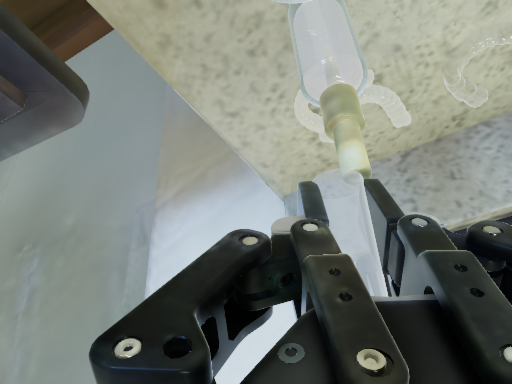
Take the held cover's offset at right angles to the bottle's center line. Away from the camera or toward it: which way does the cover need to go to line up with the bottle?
away

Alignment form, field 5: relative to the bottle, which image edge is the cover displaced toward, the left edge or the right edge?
Left edge

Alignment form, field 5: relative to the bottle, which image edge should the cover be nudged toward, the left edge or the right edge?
Right edge

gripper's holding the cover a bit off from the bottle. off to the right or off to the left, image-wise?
to the left
